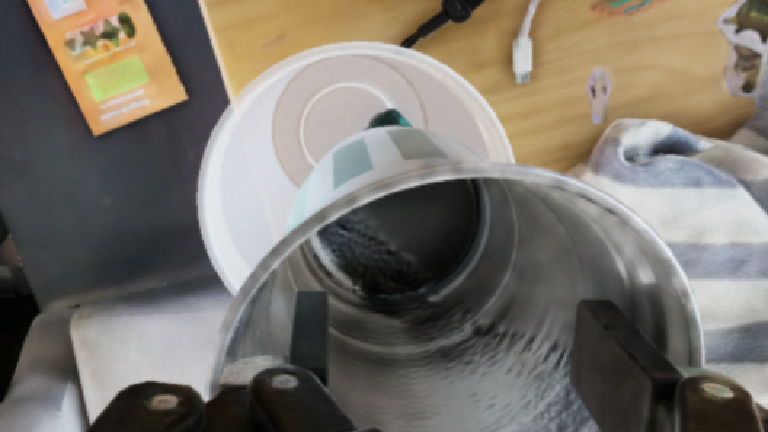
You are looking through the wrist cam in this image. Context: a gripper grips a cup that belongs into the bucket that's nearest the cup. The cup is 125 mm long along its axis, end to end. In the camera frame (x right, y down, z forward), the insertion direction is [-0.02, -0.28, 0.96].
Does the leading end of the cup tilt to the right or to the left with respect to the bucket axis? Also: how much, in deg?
0 degrees

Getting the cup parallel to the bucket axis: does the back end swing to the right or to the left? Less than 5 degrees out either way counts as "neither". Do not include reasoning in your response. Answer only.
neither

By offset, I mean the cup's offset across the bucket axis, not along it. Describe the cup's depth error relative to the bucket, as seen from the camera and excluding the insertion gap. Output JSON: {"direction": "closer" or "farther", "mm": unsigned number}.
{"direction": "farther", "mm": 3.8}

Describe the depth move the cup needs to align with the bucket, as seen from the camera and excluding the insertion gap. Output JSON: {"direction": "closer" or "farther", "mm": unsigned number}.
{"direction": "closer", "mm": 3.8}

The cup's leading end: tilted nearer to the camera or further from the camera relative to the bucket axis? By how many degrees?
Nearer, 1 degree

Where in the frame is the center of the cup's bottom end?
(391, 212)

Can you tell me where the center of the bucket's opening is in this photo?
(358, 207)

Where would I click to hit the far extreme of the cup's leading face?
(407, 292)

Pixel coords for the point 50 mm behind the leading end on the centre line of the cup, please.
(407, 266)

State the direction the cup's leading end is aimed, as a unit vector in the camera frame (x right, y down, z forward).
[-0.03, -0.29, 0.96]

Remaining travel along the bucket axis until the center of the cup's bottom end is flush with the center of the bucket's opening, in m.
0.0021 m
